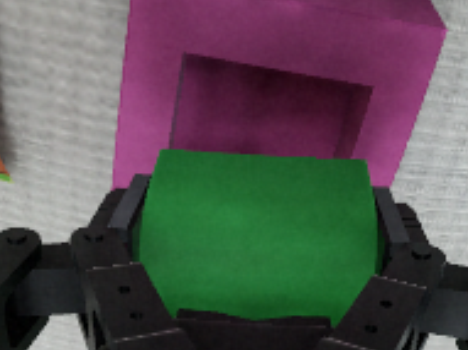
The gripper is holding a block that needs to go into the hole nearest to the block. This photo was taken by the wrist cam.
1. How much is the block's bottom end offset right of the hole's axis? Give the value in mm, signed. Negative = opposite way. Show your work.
Leading end at [258, 233], hole at [260, 148]
Gap along the axis ≈ 29.3 mm
Pushed straight in, it lands at [261, 178]
Its miss has a component of 2.0 px right
Scale that way ≈ 2.79 px/mm
Offset = 2.0 / 2.79 = 0.7 mm
Final answer: 0.7
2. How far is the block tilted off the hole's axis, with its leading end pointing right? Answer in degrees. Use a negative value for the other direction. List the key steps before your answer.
Leading end at [258, 233]
30 mm back along its center line: [254, 299]
If it were straight, that would be at [254, 301]
The difference has a component of 0.4 px left
At about 3.47 px/mm, that's 0.4 / 3.47 = 0.1 mm
Its back end leans asin(0.1 / 30) = 0° that way
Final answer: 0
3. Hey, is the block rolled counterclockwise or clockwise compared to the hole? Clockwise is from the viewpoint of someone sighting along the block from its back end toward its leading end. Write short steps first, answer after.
Across its leading end, its midline runs from [162, 226] to [353, 236]
Matched to the hole, that would run from [163, 215] to [351, 246]
So it's rolled about 8° counterclockwise
Final answer: Counterclockwise
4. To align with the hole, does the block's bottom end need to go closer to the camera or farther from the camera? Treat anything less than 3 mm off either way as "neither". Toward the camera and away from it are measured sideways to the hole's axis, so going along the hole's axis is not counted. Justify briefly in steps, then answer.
Leading end at [258, 233], hole at [260, 148]
Gap along the axis ≈ 29.3 mm
Pushed straight in, it lands at [261, 178]
Its miss has a component of 30.3 px farther from the camera
Scale that way ≈ 2.2 px/mm
Offset = 30.3 / 2.2 = 13.8 mm
Final answer: Closer
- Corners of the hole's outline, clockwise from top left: [182, 51], [374, 86], [326, 227], [160, 199]
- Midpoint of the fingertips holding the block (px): [259, 211]
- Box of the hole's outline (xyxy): [160, 51, 374, 227]
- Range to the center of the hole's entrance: 22.2 cm
